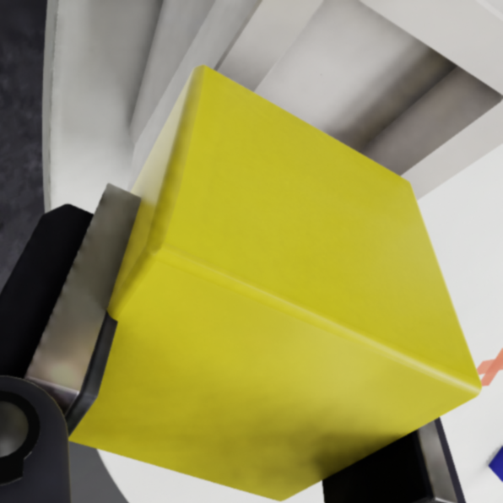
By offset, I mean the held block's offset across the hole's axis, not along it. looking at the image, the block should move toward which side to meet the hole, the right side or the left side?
the right side
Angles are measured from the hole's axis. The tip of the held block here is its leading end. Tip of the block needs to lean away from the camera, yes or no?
No
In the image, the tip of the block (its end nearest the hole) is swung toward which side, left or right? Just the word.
left
